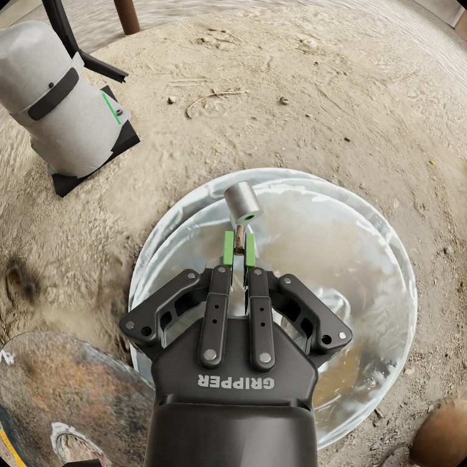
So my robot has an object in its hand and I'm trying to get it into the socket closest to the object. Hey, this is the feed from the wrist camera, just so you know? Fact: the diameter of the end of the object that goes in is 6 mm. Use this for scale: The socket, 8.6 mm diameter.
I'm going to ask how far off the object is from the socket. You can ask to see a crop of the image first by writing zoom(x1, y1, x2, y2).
zoom(200, 190, 300, 290)
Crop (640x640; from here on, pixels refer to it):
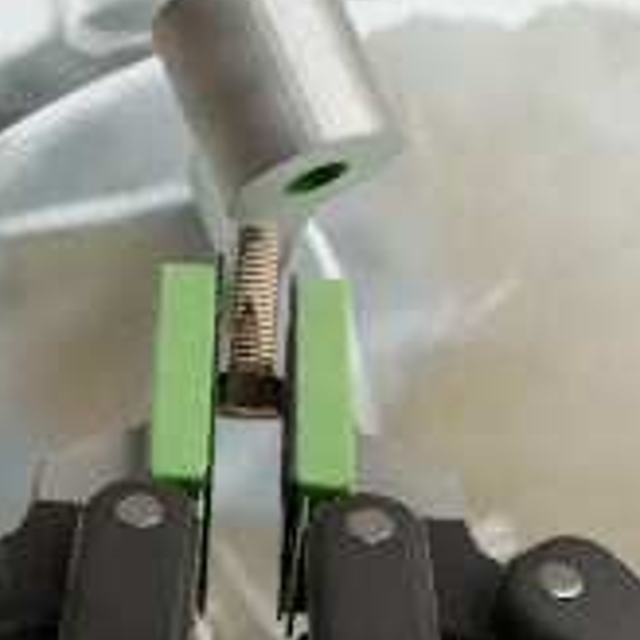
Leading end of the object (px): (261,228)
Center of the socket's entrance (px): (316,178)
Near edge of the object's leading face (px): (258,222)
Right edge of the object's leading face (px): (283,229)
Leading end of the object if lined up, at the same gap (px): (324,198)
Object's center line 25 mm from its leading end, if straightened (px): (333,401)
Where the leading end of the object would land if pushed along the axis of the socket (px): (253,209)
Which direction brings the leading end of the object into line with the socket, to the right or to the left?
Right
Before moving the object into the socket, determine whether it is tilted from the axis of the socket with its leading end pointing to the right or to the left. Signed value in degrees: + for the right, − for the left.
25
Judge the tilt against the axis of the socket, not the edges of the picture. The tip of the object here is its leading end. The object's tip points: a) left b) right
b
